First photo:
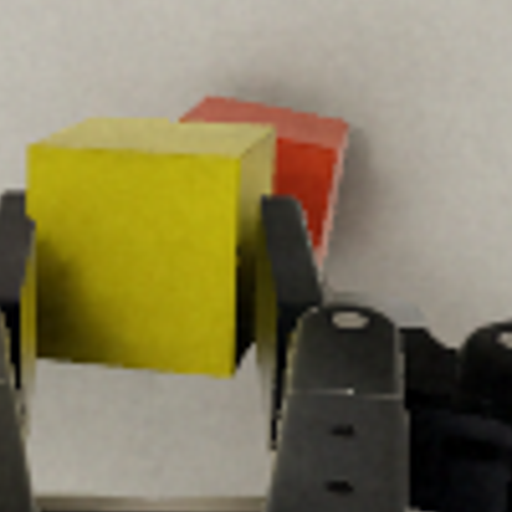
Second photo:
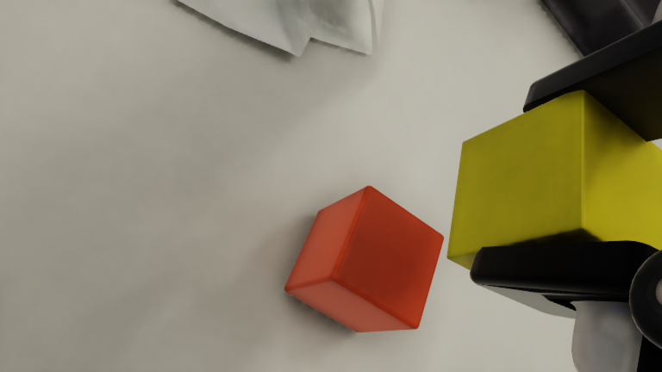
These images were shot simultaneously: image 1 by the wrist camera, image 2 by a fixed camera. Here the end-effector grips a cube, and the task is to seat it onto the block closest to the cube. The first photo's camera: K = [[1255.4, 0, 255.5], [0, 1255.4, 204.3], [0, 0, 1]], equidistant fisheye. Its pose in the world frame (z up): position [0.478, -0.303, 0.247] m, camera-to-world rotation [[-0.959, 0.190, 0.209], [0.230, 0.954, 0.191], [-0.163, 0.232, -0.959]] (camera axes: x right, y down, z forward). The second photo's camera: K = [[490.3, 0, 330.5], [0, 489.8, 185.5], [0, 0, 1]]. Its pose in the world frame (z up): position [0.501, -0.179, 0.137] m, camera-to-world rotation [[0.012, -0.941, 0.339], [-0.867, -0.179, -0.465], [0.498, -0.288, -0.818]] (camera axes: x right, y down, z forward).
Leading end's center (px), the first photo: (179, 216)
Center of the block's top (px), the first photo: (241, 213)
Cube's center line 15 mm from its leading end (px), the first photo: (155, 237)
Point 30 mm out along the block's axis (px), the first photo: (208, 259)
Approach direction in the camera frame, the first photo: [0.16, -0.23, 0.96]
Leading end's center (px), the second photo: (501, 224)
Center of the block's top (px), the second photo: (394, 254)
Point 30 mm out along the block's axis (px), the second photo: (476, 231)
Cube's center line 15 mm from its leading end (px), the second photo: (560, 208)
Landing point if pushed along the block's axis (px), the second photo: (416, 248)
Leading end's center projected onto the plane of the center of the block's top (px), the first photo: (217, 175)
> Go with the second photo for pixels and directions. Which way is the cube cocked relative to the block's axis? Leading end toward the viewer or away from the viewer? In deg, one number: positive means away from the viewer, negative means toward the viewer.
-2
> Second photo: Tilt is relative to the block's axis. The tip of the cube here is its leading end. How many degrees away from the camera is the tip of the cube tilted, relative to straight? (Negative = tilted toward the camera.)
-2°
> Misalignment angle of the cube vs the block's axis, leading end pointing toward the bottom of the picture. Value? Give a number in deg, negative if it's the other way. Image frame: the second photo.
-1
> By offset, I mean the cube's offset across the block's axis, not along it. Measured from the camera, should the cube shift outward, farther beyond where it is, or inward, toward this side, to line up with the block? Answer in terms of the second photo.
Inward
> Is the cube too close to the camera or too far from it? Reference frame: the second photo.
Too far
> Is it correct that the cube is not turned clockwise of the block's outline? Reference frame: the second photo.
Yes
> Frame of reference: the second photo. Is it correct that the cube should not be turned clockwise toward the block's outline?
No
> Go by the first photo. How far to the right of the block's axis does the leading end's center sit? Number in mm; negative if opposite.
-4.4
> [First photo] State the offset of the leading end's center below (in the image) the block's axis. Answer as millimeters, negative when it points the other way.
-6.8
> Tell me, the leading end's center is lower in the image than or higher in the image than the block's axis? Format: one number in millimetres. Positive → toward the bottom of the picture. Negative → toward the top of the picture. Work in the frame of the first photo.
-6.8
